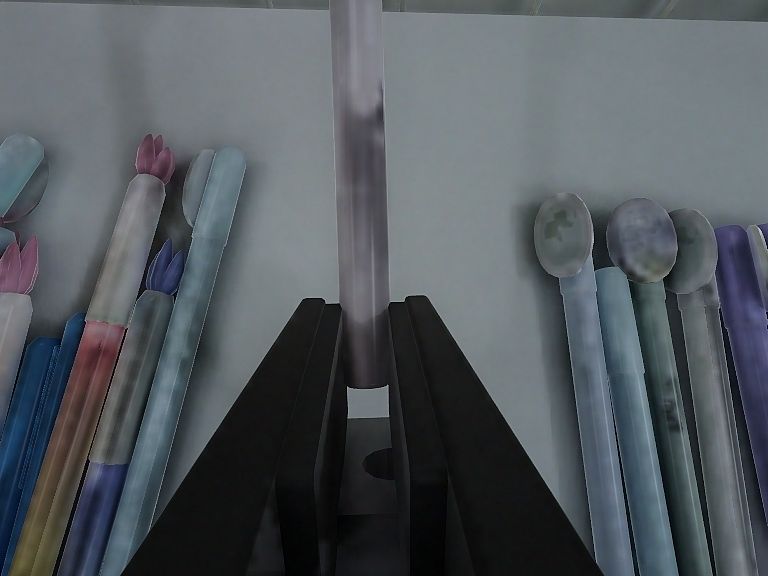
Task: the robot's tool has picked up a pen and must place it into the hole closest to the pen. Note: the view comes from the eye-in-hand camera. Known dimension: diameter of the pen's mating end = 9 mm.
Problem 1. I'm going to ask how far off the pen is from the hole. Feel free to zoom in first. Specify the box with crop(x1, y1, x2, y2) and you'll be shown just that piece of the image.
crop(140, 190, 490, 540)
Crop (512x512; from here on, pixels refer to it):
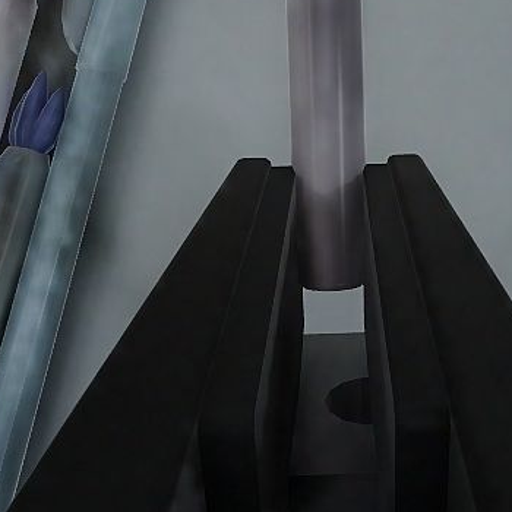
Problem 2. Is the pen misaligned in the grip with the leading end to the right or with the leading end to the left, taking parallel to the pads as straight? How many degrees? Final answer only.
0°
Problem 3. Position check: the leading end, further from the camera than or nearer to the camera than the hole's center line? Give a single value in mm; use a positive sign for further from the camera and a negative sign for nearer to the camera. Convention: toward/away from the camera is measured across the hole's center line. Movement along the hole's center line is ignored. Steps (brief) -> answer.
Leading end at (332, 284), hole at (372, 399)
Gap along the axis ≈ 10.3 mm
Pushed straight in, it lands at (335, 369)
Its miss has a component of 30.4 px further from the camera
Scale that way ≈ 4.15 px/mm
Offset = 30.4 / 4.15 = 7.3 mm
Answer: 7.3
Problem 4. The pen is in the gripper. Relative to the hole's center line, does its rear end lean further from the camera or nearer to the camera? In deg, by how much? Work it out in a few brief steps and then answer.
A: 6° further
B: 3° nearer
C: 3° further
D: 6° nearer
Leading end at (332, 284)
30 mm back along its center line: (325, 32)
If it were straight, that would be at (325, 28)
The difference has a component of 3.4 px further from the camera
At about 1.1 px/mm, that's 3.4 / 1.1 = 3.1 mm
Its rear end leans asin(3.1 / 30) = 6° that way, so its leading end points nearer to the camera
Answer: A
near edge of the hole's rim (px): (375, 424)
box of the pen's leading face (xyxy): [295, 277, 369, 292]
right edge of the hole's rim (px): (420, 397)
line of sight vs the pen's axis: 79°
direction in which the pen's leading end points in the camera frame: [0.03, 1.00, -0.04]
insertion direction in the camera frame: [0.03, 1.00, 0.07]
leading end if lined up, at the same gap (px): (370, 304)
